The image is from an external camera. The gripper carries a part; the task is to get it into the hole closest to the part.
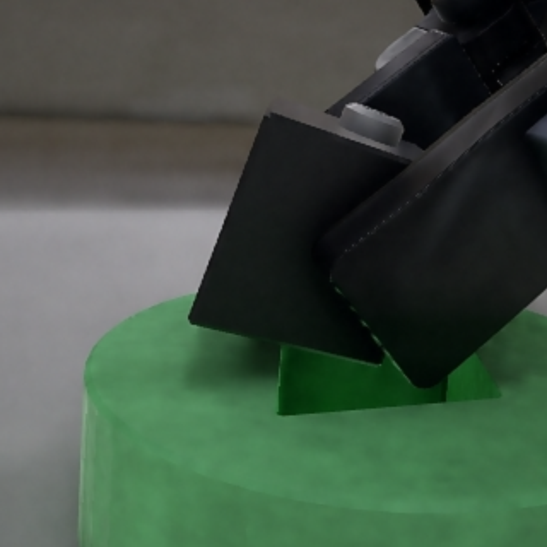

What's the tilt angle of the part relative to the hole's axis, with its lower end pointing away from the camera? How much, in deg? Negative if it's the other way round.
-2
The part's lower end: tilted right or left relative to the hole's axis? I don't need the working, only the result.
Left
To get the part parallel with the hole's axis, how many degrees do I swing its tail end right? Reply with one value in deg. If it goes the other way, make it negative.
-17
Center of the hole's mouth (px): (378, 359)
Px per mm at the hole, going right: 7.8
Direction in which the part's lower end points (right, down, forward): [-0.36, 0.93, 0.10]
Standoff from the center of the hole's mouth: 4.9 mm
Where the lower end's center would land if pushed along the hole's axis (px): (281, 348)
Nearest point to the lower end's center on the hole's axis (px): (381, 321)
